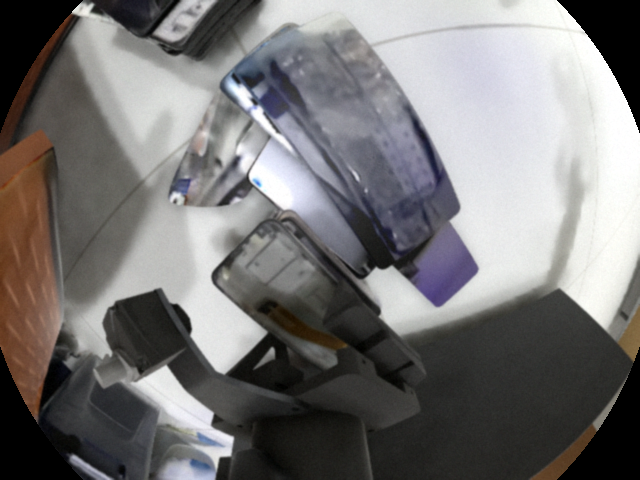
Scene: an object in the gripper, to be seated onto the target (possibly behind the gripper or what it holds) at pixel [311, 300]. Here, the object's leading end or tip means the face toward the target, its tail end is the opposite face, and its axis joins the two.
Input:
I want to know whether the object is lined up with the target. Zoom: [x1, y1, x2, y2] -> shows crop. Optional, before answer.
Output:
[140, 190, 390, 440]
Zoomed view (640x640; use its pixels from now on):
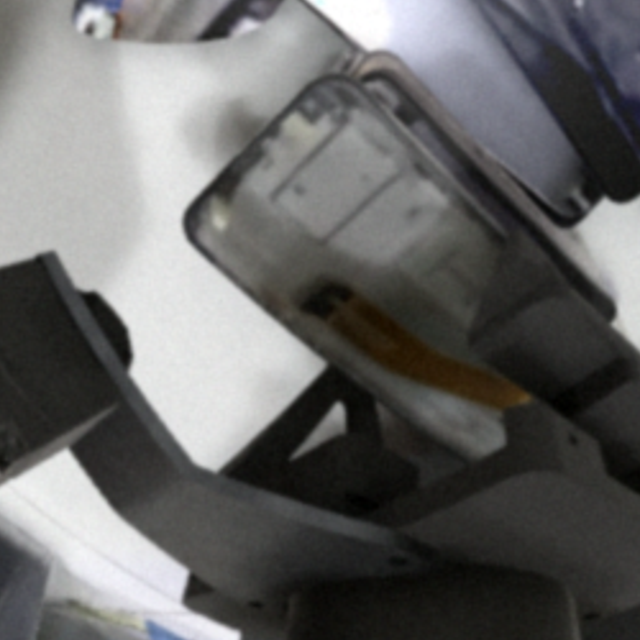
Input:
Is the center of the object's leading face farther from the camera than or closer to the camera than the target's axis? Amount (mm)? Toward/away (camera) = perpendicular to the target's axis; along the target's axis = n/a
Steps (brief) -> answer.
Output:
Leading end at (439, 322), target at (439, 282)
Gap along the axis ≈ 15.6 mm
Pushed straight on, it lands at (438, 292)
Its miss has a component of 9.5 px farther from the camera
Scale that way ≈ 2.26 px/mm
Offset = 9.5 / 2.26 = 4.2 mm
So: 4.2 mm farther
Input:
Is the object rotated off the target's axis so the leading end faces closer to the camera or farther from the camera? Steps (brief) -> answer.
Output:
If it were straight, the object would be seen about 42° from end-on
It's seen about 39° from end-on
Its tail end leans 42 - 39 = 3° closer to the camera, so its leading end points farther from the camera
So: farther
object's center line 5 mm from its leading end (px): (438, 332)
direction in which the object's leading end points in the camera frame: [0.02, -0.34, 0.94]
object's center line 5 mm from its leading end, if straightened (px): (439, 333)
